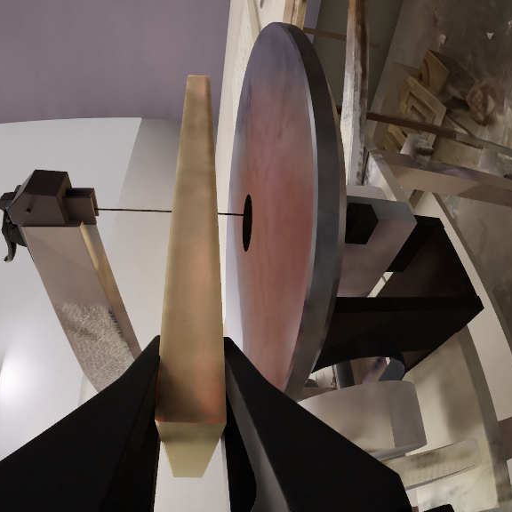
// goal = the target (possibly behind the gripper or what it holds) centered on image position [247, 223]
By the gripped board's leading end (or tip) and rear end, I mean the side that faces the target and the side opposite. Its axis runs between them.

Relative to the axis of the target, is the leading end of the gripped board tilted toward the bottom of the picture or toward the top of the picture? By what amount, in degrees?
up, 1 deg

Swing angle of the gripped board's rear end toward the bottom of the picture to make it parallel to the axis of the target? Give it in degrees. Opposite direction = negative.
-1

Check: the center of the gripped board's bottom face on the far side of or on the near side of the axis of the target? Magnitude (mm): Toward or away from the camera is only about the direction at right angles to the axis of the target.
Unclear from this view: probably between 9 mm to the near side and 7 mm to the far side. A closer look or another angle would help.

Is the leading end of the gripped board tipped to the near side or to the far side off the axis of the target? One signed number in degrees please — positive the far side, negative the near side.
0
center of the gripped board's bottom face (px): (206, 249)
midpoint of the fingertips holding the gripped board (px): (192, 350)
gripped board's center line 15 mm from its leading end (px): (182, 248)
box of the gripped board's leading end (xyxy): [202, 75, 226, 482]
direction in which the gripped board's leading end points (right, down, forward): [1.00, 0.03, 0.04]
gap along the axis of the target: 24 mm
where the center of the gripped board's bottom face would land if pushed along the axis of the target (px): (246, 251)
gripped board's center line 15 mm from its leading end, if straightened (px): (182, 248)
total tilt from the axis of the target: 1 deg
